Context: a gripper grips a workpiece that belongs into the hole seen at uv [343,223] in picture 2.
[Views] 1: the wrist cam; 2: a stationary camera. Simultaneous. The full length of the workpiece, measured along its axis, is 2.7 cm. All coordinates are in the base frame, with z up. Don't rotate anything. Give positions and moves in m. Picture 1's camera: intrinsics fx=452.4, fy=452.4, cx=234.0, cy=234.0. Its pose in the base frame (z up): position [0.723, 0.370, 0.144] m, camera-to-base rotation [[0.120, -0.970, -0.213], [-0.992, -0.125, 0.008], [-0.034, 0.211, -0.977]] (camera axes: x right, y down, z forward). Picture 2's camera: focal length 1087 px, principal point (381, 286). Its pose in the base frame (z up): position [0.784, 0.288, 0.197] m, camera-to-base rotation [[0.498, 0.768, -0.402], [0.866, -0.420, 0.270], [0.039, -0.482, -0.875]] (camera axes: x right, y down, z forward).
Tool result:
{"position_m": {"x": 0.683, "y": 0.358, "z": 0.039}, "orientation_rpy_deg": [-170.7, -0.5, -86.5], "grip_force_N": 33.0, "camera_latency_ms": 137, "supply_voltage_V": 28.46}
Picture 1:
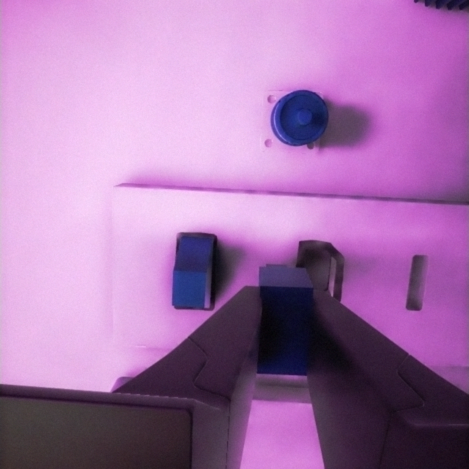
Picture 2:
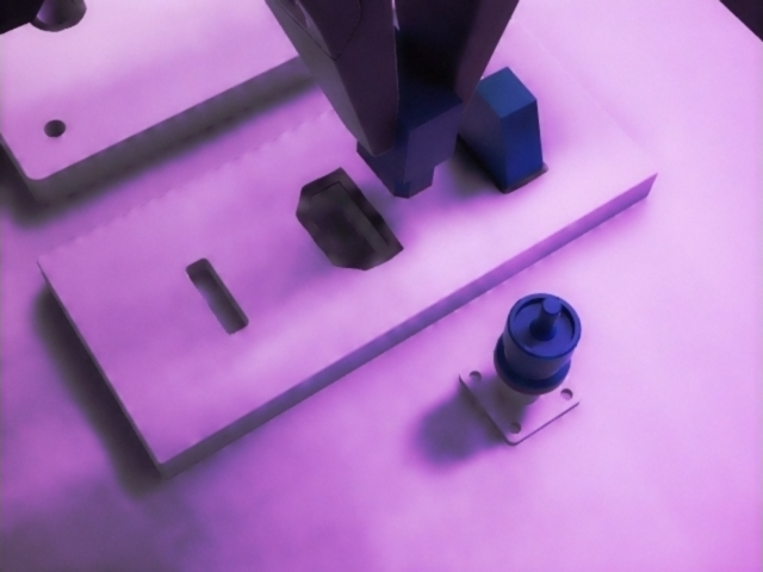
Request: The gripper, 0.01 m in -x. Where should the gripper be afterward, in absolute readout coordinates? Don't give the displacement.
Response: {"x": 0.673, "y": 0.358, "z": 0.039}

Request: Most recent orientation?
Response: [-170.7, -0.5, -86.5]
